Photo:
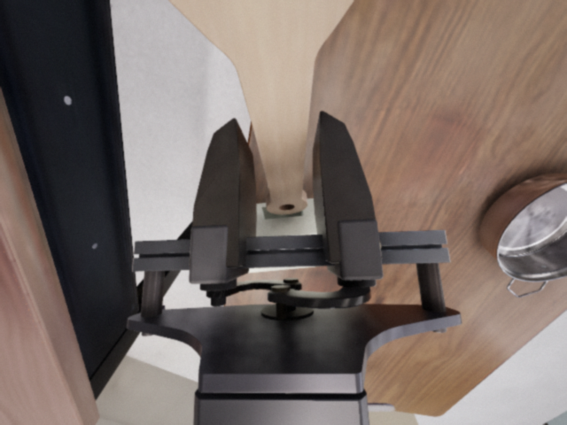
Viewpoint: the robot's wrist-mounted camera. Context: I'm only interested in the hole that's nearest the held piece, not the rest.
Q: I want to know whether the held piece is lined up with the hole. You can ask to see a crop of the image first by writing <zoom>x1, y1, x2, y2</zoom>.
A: <zoom>170, 0, 400, 230</zoom>
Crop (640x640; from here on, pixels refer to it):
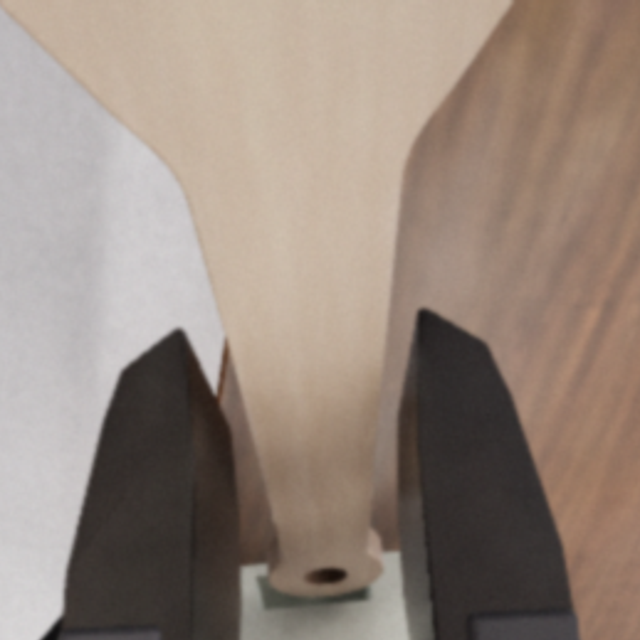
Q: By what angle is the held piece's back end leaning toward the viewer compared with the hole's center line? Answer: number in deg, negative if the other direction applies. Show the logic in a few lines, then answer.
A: If it were straight, the held piece would be seen about 34° from end-on
It's seen about 21° from end-on
Its back end leans 34 - 21 = 13° toward the viewer, so its leading end points away from the viewer
Final answer: +13
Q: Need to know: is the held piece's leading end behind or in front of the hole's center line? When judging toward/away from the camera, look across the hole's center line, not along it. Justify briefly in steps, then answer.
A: Leading end at (326, 582), hole at (312, 587)
Gap along the axis ≈ 4.8 mm
Pushed straight in, it lands at (327, 593)
Its miss has a component of 7.3 px toward the viewer
Scale that way ≈ 3.38 px/mm
Offset = 7.3 / 3.38 = 2.2 mm
Final answer: In front
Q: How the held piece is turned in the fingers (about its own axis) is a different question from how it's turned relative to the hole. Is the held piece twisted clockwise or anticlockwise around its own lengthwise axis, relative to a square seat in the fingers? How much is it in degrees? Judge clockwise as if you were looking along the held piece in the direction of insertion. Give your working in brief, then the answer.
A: Across its leading end, its midline runs from (301, 585) to (351, 580)
Square in the fingers, that would run from (301, 583) to (351, 581)
So it's rolled about 4° anticlockwise
Final answer: Anticlockwise, 4°
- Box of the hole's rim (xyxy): [255, 565, 372, 610]
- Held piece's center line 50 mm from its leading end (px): (317, 470)
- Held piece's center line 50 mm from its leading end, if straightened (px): (312, 415)
